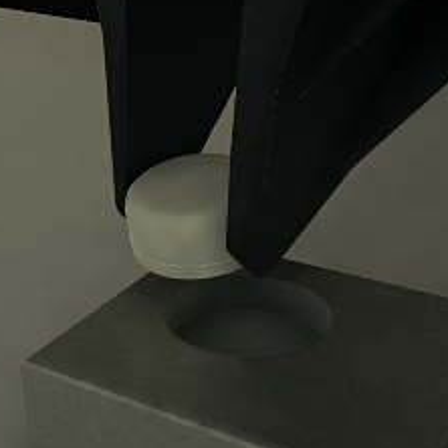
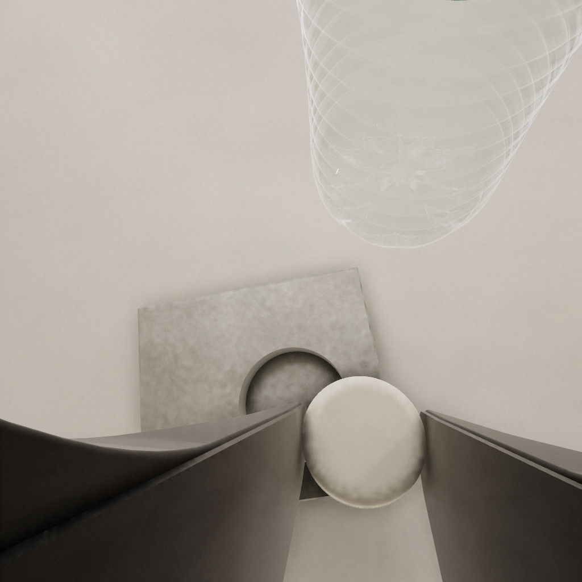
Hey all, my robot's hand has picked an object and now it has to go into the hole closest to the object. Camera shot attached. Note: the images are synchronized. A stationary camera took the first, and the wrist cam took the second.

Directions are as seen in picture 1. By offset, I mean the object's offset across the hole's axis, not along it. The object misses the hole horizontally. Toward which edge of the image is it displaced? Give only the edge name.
left
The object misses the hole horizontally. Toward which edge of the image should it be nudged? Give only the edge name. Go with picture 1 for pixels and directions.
right
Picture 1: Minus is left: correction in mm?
7.8 mm
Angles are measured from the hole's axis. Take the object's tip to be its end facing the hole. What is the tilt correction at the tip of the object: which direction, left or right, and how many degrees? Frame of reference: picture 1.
Left, 7°
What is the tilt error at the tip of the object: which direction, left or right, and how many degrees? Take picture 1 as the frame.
Right, 7°
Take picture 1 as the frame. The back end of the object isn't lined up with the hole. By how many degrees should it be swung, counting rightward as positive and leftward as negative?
+7°
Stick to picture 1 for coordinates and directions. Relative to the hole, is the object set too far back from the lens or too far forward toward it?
Too far back from the lens, 18.8 mm.
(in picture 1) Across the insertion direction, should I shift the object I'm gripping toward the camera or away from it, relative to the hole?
I should shift it toward the camera.
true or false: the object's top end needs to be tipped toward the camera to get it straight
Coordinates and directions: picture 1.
false
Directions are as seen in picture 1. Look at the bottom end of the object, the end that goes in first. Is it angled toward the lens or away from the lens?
away
